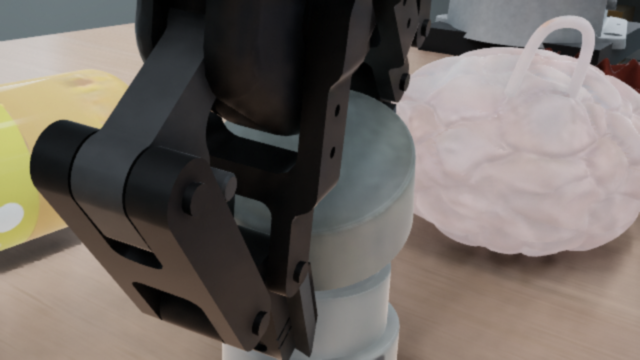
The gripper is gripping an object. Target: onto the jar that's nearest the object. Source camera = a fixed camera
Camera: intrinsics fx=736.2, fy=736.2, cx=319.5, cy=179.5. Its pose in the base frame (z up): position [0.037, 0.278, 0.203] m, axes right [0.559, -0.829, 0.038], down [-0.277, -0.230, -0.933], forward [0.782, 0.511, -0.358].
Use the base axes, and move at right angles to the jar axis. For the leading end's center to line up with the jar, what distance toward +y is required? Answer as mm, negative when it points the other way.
0.1
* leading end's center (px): (315, 211)
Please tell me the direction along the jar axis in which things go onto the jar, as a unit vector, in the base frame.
[0.00, 0.00, -1.00]
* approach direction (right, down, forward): [-0.04, 0.93, 0.36]
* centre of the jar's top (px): (313, 259)
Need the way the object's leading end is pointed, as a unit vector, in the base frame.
[0.41, 0.16, -0.90]
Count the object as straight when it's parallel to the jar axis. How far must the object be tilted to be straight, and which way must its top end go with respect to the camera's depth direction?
26 degrees, top end away from the camera
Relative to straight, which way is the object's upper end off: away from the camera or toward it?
Its upper end is off toward the camera.
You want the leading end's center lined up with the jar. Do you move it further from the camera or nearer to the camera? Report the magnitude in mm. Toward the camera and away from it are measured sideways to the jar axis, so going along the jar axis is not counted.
nearer, 0.2 mm
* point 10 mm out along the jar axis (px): (314, 227)
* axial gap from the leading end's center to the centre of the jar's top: 14.7 mm
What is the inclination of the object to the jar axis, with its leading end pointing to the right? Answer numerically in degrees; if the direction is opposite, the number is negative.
5
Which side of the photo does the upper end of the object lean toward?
The left.
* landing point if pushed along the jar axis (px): (314, 259)
